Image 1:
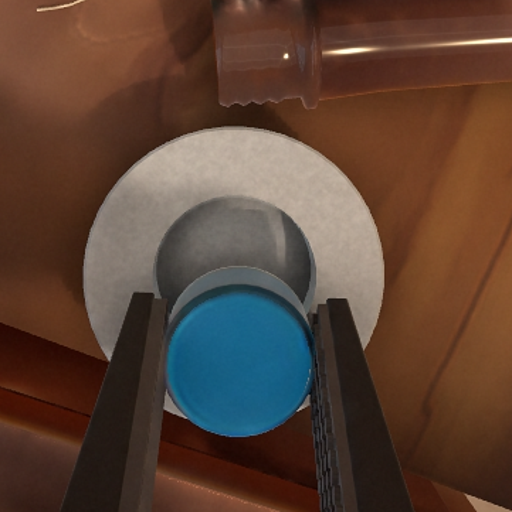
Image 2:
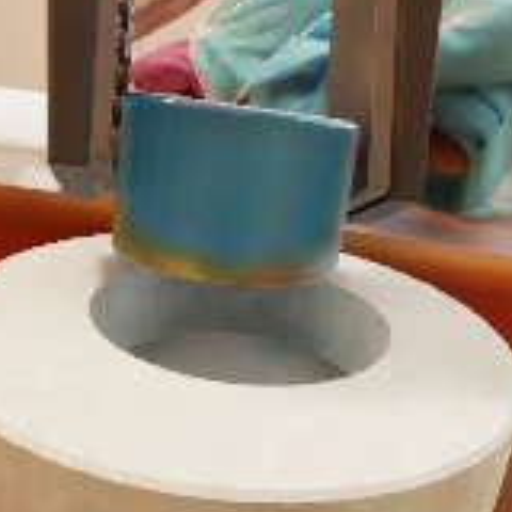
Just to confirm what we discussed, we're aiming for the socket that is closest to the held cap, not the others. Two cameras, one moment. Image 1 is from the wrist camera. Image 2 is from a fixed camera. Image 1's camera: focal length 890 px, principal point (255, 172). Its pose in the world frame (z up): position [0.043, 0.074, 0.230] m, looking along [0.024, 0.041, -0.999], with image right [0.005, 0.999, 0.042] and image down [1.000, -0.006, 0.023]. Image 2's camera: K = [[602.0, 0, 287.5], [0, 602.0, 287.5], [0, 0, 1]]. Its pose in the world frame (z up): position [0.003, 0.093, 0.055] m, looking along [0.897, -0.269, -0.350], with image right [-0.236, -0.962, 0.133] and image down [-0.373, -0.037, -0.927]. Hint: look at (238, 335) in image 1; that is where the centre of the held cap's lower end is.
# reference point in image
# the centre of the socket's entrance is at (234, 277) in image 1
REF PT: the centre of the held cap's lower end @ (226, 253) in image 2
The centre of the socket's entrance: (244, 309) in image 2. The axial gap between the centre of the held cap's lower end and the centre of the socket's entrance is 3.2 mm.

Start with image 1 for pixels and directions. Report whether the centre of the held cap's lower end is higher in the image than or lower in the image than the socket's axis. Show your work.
Leading end at (238, 335), socket at (234, 277)
Gap along the axis ≈ 3.2 mm
Pushed straight in, it lands at (238, 332)
Its miss has a component of 55.3 px toward the bottom of the picture
Scale that way ≈ 4.31 px/mm
Offset = 55.3 / 4.31 = 12.8 mm
Final answer: lower
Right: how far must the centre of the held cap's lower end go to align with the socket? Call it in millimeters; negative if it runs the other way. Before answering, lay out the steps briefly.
Leading end at (238, 335), socket at (234, 277)
Gap along the axis ≈ 3.2 mm
Pushed straight in, it lands at (238, 332)
Its miss has a component of 3.2 px right
Scale that way ≈ 4.34 px/mm
Offset = 3.2 / 4.34 = 0.7 mm
Final answer: -0.7
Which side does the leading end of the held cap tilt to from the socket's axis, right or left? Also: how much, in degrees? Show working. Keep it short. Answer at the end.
Leading end at (238, 335)
20 mm back along its center line: (238, 362)
If it were straight, that would be at (240, 355)
The difference has a component of 1.7 px left
At about 4.88 px/mm, that's 1.7 / 4.88 = 0.3 mm
Its back end leans asin(0.3 / 20) = 1° that way, so its leading end points right
Final answer: right, 1°
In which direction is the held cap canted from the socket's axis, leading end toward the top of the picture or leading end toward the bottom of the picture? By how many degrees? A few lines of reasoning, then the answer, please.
Leading end at (238, 335)
20 mm back along its center line: (238, 362)
If it were straight, that would be at (240, 355)
The difference has a component of 6.8 px toward the bottom of the picture
At about 4.84 px/mm, that's 6.8 / 4.84 = 1.4 mm
Its back end leans asin(1.4 / 20) = 4° that way, so its leading end points toward the top of the picture
Final answer: up, 4°
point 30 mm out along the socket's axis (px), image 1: (237, 298)
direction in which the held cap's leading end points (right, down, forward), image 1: [-0.02, -0.09, 1.00]
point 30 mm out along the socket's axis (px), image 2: (273, 60)
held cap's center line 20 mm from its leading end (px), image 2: (242, 110)
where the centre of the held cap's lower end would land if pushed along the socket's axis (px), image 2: (224, 273)
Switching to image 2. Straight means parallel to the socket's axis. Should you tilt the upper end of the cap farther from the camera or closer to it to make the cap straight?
closer
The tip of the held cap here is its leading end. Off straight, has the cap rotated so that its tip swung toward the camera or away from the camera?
Toward the camera
